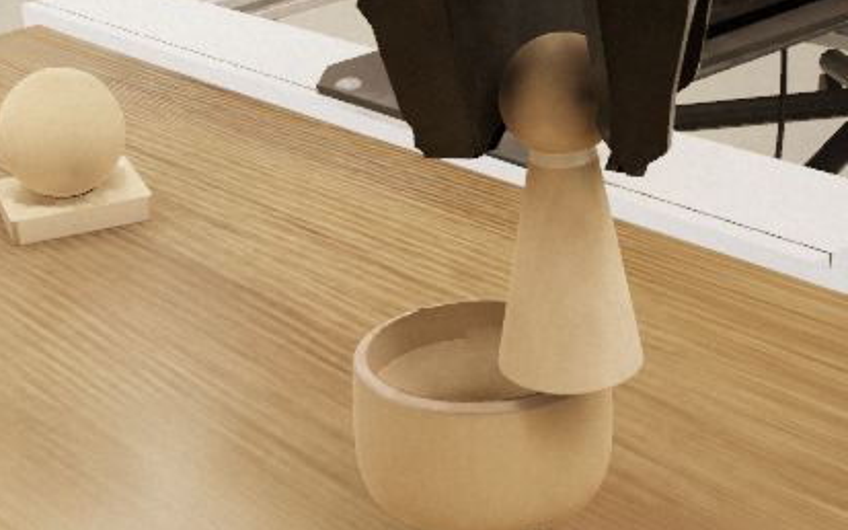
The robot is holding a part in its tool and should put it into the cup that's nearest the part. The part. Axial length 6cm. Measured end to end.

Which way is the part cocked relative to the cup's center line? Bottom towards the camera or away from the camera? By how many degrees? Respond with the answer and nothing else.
away, 2 degrees
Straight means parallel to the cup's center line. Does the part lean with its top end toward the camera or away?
toward
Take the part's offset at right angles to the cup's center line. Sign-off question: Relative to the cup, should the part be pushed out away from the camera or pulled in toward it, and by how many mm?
Out away from the camera, 15.4 mm
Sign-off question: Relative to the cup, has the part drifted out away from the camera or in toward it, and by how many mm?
In toward the camera, 15.4 mm
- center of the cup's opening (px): (479, 350)
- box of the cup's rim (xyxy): [366, 303, 594, 403]
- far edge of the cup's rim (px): (480, 303)
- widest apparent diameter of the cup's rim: 228 px
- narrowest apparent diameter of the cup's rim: 100 px
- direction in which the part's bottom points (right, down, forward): [0.13, 0.87, 0.47]
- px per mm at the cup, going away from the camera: 2.4
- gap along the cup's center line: 5.2 mm
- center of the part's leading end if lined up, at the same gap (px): (478, 325)
